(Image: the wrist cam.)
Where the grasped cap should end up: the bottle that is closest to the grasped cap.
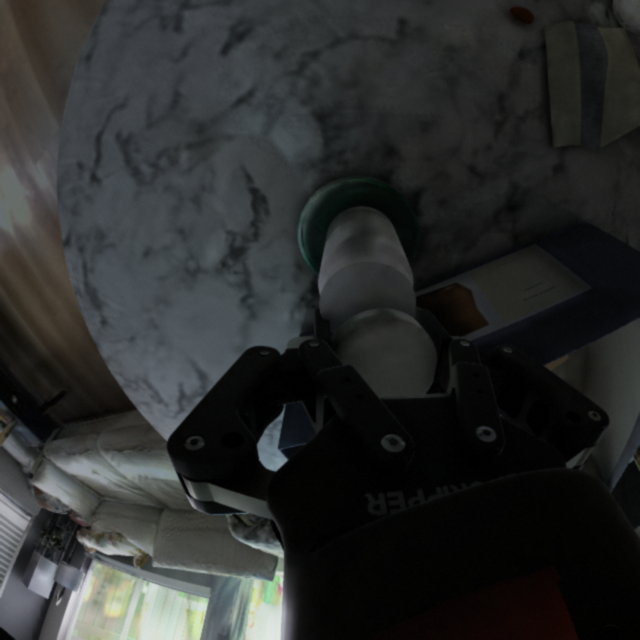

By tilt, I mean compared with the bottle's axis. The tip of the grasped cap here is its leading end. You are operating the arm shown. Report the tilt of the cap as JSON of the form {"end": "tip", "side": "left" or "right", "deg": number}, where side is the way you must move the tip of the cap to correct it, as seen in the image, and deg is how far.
{"end": "tip", "side": "right", "deg": 8}
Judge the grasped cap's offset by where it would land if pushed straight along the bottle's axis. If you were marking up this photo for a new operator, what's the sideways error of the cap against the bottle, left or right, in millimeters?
Right, 2.8 mm
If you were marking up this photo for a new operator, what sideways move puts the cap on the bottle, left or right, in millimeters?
Left, 2.8 mm
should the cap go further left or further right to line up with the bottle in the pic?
further left
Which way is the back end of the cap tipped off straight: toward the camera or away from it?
The back end is tipped toward the camera.
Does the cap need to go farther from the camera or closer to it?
Closer to the camera, by 23.8 mm.
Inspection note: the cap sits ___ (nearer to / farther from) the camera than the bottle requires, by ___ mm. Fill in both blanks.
Farther from, 23.8 mm
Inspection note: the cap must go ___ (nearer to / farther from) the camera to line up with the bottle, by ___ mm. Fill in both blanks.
Nearer to, 23.8 mm
